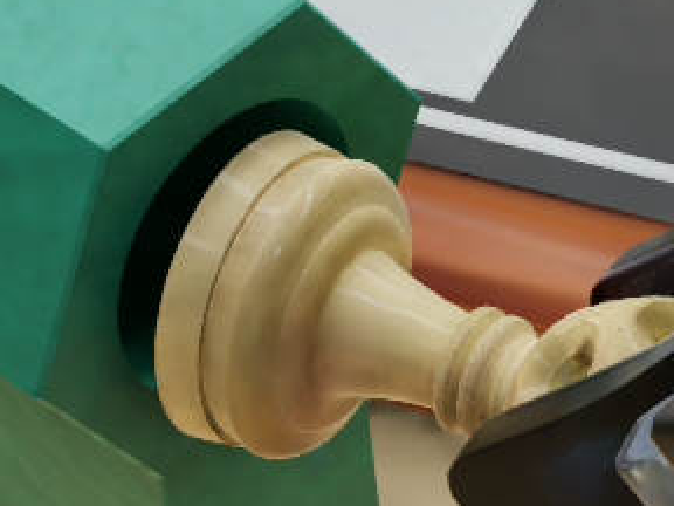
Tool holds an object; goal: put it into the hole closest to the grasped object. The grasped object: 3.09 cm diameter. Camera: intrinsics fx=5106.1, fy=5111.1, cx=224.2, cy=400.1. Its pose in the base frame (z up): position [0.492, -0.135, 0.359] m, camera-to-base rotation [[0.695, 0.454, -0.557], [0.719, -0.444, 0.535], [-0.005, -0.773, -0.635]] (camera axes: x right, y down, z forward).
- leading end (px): [245, 284]
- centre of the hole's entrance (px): [236, 247]
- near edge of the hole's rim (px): [154, 195]
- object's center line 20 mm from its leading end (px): [422, 349]
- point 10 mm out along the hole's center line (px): [309, 293]
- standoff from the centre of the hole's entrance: 3 mm
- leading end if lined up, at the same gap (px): [259, 262]
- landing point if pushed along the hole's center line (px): [221, 269]

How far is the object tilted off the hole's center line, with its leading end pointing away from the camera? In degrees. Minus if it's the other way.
-6

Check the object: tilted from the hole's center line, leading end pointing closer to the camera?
yes

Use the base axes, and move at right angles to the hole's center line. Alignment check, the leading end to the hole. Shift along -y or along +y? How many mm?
2 mm +y

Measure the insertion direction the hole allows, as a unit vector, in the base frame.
[-1.00, 0.00, 0.00]

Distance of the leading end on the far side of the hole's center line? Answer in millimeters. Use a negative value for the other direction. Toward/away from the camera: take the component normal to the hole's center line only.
0

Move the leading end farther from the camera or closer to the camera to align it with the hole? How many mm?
0 mm

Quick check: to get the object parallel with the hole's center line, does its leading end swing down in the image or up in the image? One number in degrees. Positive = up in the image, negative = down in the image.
11

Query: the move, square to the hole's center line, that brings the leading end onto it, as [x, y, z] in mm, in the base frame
[0.0, 1.9, 1.7]
